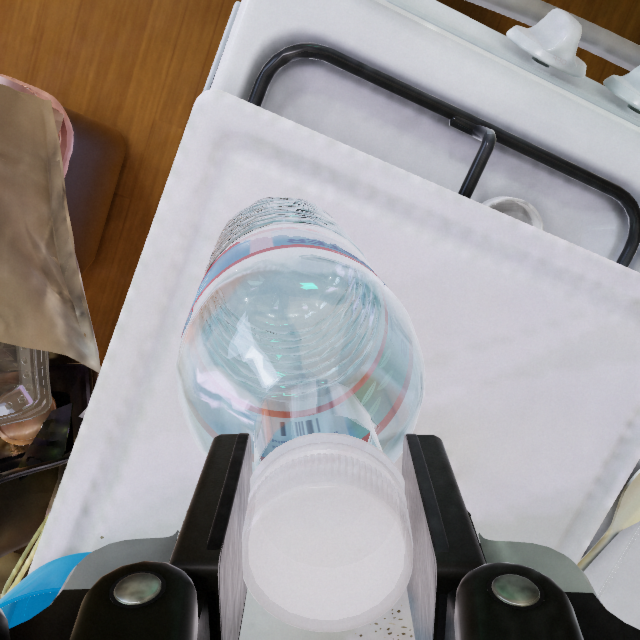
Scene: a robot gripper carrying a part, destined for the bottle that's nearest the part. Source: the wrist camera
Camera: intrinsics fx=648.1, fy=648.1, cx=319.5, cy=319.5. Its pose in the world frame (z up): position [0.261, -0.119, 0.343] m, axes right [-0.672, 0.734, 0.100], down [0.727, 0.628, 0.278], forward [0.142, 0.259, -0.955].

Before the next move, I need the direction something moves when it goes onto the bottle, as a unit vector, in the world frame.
[0.00, 0.00, -1.00]
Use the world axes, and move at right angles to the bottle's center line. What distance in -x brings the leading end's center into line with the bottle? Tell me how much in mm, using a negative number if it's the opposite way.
1.0
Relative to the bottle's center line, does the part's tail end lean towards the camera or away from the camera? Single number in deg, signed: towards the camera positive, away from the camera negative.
2
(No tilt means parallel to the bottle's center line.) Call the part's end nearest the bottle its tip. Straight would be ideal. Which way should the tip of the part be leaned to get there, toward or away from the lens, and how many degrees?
Toward the lens, 2°
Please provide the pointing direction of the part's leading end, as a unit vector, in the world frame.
[-0.07, 0.10, -0.99]
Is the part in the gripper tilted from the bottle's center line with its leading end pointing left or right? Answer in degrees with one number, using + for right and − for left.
7
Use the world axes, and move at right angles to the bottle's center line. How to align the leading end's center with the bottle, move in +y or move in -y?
-y
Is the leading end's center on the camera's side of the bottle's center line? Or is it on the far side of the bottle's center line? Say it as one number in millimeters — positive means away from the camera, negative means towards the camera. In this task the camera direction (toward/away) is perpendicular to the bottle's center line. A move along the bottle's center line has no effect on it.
1.5
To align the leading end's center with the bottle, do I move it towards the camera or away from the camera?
Towards
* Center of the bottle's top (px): [320, 474]
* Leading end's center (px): [327, 507]
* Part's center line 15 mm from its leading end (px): [326, 562]
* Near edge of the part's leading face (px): [312, 433]
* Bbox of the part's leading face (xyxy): [244, 432, 409, 578]
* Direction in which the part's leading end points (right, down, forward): [0.02, -0.27, 0.96]
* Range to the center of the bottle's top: 12.3 cm
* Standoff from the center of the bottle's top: 8.6 mm
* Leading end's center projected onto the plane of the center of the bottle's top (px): [321, 482]
